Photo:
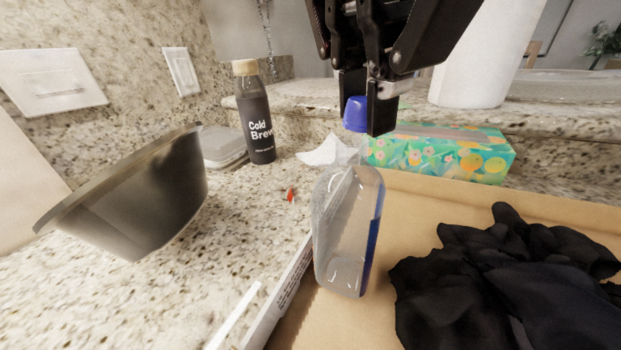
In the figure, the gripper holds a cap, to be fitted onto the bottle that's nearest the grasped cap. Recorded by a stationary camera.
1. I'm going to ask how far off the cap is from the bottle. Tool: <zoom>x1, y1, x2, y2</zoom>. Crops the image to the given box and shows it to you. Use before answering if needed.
<zoom>310, 50, 410, 150</zoom>
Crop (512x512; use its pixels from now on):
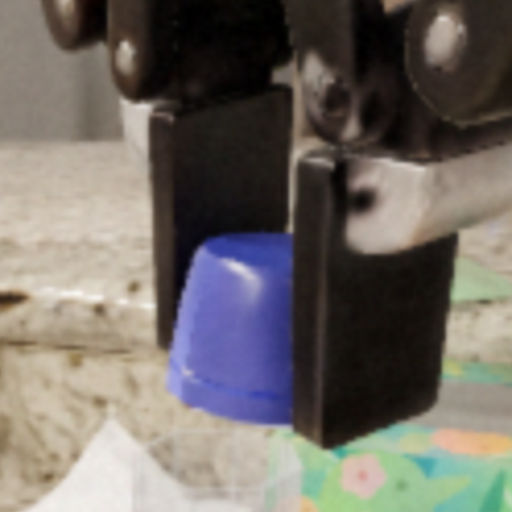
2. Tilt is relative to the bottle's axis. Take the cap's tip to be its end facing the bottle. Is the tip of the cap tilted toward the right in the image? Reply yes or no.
no
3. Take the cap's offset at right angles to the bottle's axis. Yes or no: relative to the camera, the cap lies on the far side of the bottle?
Yes
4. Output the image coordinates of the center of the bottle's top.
(214, 458)
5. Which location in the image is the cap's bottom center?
(266, 394)
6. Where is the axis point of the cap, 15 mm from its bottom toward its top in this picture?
(282, 296)
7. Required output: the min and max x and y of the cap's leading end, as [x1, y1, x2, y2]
[166, 362, 372, 432]
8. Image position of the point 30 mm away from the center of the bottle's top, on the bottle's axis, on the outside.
(225, 249)
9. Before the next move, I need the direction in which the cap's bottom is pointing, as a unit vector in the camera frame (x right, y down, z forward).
[-0.02, 0.84, 0.54]
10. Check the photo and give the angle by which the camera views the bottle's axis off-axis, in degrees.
67
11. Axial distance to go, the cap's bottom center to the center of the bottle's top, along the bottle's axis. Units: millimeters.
5.4 mm
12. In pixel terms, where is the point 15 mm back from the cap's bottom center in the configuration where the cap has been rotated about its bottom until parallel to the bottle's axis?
(274, 296)
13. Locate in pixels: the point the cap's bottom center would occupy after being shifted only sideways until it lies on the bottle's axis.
(216, 423)
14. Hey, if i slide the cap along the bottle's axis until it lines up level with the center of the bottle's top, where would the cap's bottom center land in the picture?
(264, 427)
